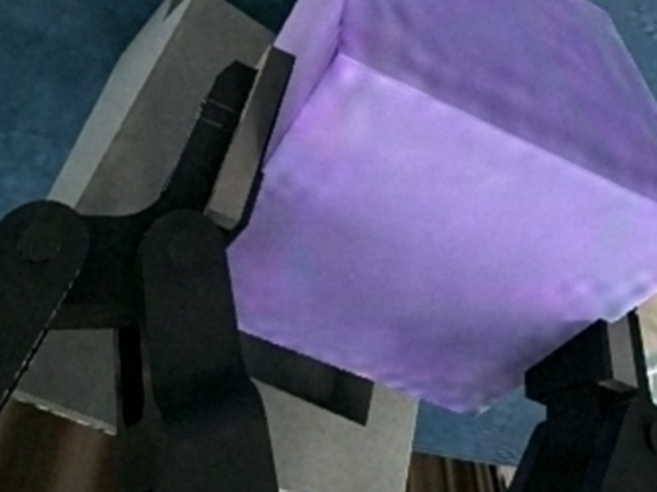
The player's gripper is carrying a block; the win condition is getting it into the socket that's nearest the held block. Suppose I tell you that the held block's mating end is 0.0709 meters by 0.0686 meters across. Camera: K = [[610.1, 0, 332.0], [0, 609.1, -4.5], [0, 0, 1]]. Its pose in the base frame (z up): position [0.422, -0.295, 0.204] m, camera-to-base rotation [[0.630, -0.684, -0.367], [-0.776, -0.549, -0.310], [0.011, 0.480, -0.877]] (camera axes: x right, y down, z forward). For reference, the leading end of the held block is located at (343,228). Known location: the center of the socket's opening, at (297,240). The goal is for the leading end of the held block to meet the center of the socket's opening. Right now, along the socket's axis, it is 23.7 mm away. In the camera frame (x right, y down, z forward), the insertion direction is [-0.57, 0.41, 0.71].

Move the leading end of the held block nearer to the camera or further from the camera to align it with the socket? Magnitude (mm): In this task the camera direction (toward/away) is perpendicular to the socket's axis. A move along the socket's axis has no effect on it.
Further, 0.7 mm

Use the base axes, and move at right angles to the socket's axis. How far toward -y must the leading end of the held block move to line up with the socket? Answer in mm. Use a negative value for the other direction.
+0.7

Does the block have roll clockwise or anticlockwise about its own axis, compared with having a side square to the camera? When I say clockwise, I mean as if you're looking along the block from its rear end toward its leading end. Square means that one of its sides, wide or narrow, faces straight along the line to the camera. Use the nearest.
Anticlockwise

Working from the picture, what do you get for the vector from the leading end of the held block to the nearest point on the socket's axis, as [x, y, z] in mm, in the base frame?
[0.1, -0.7, -0.3]

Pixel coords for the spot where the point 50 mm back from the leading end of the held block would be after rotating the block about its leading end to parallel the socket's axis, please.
(491,194)

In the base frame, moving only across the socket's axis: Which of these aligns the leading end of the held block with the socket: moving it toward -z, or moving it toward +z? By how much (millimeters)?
-z, 0.3 mm

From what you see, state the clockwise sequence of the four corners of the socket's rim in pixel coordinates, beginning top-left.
(237,75), (413,184), (365,427), (125,322)

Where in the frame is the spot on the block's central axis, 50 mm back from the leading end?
(449,101)

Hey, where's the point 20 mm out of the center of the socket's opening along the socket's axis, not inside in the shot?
(337,230)

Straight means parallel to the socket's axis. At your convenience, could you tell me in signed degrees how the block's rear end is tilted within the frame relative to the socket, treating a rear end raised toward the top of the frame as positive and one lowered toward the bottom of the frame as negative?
+24°

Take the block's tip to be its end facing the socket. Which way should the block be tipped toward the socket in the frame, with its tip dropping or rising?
rising

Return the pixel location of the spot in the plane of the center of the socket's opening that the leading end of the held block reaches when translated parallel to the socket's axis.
(295,240)

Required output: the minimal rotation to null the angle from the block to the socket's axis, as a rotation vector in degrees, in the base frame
[6, -20, -11]
